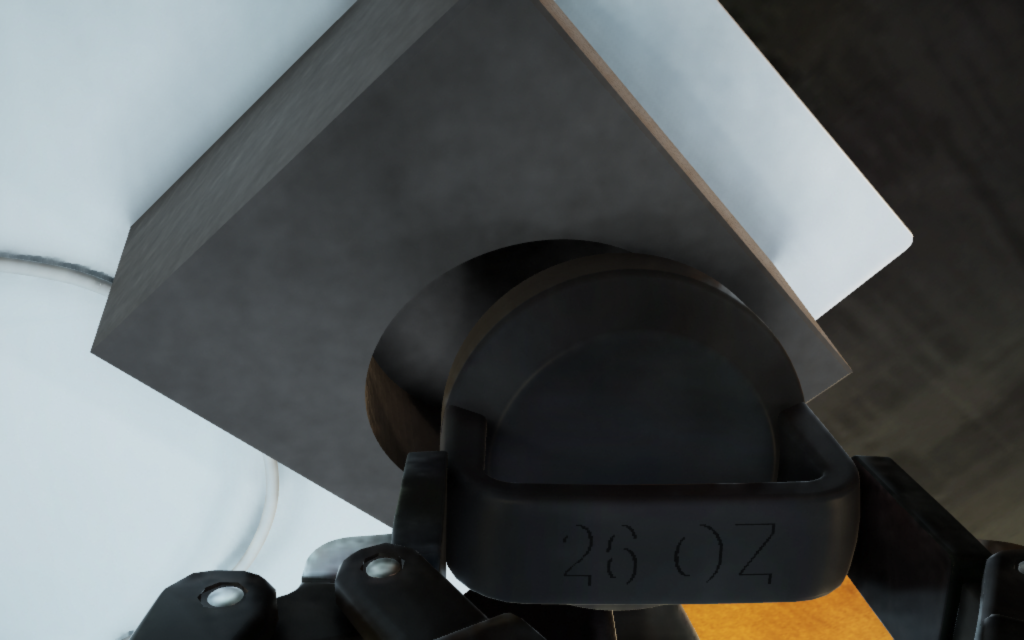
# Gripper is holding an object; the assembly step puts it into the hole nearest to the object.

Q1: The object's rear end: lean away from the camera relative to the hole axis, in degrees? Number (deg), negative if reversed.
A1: -22
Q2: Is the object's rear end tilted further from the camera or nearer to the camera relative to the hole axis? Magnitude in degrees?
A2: 22° nearer
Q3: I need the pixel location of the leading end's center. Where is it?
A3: (614, 420)
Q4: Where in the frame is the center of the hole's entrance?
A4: (539, 387)
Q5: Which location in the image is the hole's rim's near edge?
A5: (488, 251)
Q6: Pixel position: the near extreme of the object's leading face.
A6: (562, 261)
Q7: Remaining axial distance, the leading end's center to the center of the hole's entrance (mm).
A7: 14.4 mm
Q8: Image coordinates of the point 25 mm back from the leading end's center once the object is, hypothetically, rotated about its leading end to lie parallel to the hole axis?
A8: (646, 506)
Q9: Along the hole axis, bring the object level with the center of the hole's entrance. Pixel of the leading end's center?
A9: (597, 379)
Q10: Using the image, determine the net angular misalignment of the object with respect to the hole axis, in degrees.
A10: 22
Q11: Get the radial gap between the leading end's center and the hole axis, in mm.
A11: 13.9
